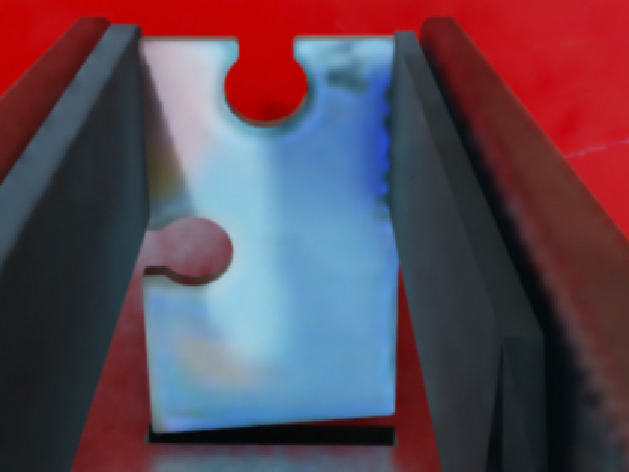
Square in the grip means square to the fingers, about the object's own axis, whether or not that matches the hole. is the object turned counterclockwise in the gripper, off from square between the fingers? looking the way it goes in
yes

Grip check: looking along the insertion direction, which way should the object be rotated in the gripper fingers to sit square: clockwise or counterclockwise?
Clockwise

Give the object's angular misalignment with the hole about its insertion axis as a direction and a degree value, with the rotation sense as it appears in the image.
anticlockwise 3 deg

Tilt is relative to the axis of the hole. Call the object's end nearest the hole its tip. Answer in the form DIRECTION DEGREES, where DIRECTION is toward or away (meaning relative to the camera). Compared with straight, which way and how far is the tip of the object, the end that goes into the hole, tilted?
away 7

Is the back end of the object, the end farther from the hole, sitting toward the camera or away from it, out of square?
Toward the camera

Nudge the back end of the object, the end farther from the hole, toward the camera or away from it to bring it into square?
Away from it
